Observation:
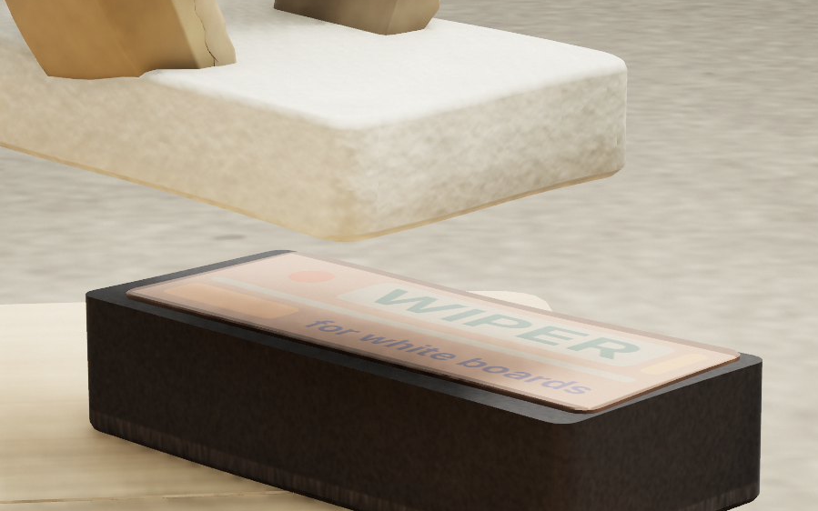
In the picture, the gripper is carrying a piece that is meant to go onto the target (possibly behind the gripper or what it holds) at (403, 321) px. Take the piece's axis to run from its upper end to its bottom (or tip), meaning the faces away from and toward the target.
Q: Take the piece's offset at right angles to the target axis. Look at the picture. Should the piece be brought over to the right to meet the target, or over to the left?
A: right
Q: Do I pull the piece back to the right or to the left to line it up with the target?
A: right
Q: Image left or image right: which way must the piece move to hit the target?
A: Image right
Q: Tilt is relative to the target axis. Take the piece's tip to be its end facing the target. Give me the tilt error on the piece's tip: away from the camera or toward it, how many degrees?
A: Away from the camera, 3°
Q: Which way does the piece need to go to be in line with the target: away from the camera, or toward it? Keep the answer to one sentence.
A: It needs to go away from the camera.
